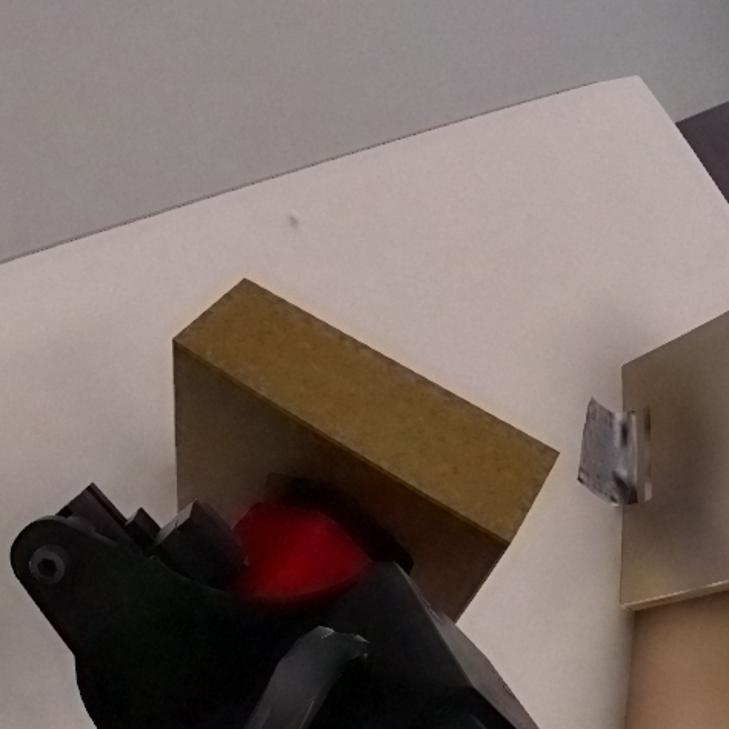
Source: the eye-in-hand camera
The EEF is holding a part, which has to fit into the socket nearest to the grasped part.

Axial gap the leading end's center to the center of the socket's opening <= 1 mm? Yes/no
No
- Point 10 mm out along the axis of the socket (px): [309, 570]
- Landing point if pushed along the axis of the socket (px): [328, 545]
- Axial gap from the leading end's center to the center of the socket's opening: 5.7 mm
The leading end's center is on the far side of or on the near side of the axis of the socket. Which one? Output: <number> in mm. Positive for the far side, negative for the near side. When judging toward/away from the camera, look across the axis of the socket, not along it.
3.1
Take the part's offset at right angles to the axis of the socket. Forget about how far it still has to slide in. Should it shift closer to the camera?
Yes
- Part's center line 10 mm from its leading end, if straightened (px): [292, 591]
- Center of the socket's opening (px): [332, 540]
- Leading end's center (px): [316, 561]
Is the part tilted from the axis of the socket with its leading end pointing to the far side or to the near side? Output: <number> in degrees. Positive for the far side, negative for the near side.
5
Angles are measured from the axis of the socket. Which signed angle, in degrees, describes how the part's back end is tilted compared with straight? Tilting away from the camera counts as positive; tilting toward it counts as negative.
-5°
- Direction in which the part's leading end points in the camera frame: [0.56, -0.47, 0.68]
